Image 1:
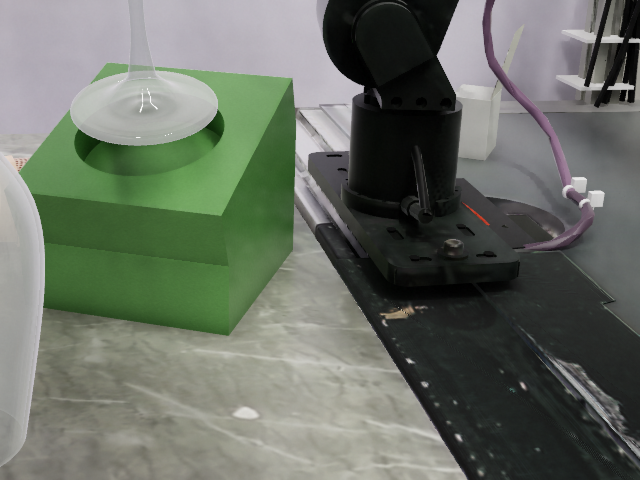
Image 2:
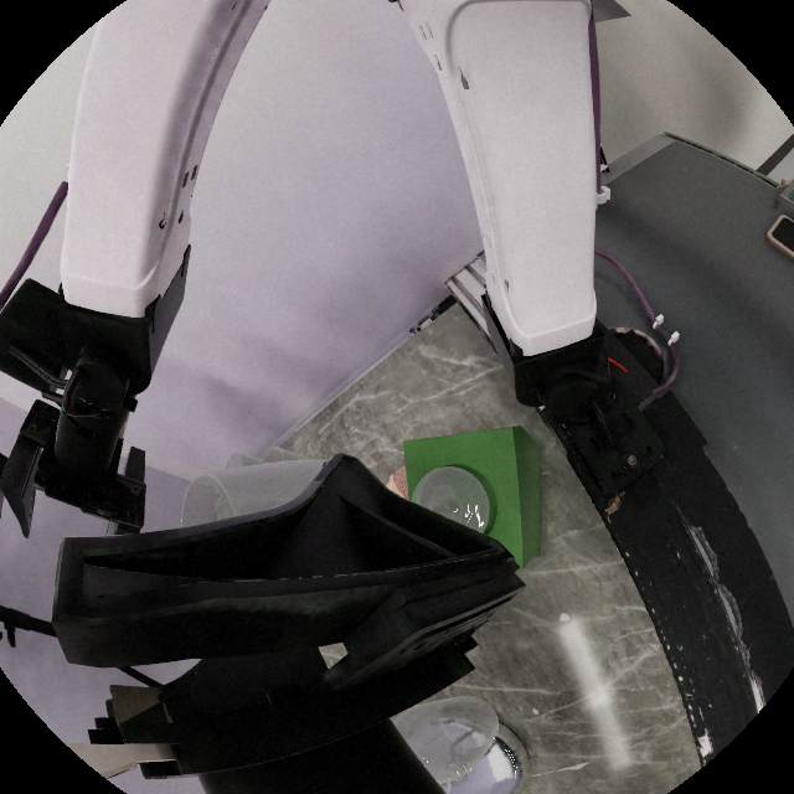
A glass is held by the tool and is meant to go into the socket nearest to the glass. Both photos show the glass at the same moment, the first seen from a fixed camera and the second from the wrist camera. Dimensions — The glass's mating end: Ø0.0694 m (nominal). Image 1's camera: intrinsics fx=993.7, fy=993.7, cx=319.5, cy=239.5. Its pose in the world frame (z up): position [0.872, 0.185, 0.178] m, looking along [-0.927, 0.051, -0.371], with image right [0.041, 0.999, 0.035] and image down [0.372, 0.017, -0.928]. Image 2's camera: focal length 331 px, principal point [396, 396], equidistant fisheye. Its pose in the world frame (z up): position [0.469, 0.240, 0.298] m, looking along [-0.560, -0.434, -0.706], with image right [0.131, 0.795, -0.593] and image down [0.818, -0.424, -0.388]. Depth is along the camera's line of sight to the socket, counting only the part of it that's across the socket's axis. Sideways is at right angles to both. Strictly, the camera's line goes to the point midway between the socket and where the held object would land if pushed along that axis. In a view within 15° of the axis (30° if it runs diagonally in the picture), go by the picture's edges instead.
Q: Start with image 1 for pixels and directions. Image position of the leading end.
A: [145, 110]

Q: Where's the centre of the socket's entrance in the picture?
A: [149, 131]

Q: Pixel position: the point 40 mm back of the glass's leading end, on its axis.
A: [138, 32]

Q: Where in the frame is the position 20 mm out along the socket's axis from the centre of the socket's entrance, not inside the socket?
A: [142, 96]

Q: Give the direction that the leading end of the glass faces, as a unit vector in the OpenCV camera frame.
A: [-0.02, 0.81, 0.58]

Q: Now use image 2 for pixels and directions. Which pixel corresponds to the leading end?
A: [449, 508]

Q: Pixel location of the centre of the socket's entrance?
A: [456, 506]

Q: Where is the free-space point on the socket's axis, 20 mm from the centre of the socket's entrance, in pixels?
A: [445, 511]

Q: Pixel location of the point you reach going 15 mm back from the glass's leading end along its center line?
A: [441, 510]

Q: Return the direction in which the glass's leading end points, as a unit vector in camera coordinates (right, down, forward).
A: [0.56, 0.17, 0.81]

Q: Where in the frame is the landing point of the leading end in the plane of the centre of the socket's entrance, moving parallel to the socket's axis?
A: [456, 505]

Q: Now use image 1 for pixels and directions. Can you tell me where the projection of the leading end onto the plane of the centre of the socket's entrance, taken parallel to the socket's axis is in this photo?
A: [149, 131]

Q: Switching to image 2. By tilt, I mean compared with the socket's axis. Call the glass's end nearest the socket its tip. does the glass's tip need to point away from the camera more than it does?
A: no

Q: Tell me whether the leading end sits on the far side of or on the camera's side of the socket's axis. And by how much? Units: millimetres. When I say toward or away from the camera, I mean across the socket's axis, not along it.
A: far side, 0.2 mm

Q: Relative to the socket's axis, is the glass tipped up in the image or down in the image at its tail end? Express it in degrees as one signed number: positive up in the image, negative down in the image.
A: +4

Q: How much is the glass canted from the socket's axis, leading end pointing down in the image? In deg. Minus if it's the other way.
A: +4

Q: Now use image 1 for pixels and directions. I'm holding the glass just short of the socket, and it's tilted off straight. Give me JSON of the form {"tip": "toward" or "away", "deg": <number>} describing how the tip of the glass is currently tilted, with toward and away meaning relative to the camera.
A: {"tip": "toward", "deg": 3}

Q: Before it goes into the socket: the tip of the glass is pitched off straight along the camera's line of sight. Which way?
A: Toward the lens
